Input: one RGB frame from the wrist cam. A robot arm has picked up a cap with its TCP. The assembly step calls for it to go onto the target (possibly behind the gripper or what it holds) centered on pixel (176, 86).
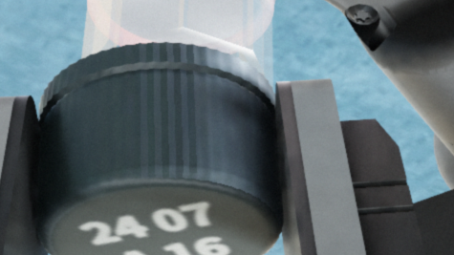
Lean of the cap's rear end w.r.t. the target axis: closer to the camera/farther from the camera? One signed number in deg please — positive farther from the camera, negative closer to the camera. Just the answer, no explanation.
+1
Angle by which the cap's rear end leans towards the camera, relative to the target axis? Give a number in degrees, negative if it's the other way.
-1
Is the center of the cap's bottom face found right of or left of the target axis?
left
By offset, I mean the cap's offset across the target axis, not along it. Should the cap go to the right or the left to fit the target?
It should go to the right.
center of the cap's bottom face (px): (159, 110)
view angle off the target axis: 55 deg
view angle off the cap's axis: 57 deg
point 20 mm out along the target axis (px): (170, 219)
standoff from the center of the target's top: 4.1 mm
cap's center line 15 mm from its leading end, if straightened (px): (153, 211)
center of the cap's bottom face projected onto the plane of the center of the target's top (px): (160, 85)
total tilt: 4 deg
